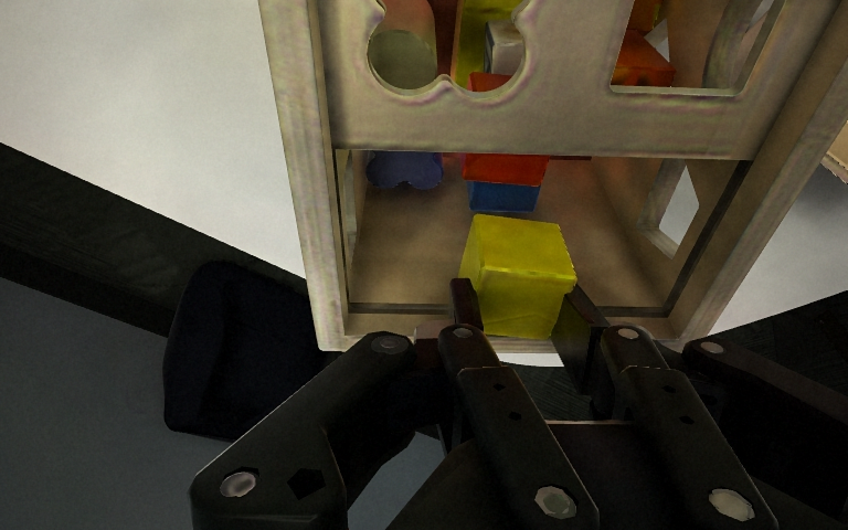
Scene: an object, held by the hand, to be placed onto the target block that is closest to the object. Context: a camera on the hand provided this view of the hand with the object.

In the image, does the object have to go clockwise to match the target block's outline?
No.

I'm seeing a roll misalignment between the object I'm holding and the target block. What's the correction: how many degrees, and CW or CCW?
6° CCW

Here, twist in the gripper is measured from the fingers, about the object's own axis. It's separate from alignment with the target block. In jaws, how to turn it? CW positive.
-7°

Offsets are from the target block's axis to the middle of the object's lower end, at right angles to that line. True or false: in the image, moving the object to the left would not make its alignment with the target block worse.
False

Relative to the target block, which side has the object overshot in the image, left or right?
Left

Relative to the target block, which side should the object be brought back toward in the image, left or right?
Right

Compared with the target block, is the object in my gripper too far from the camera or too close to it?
It's too close to the camera.
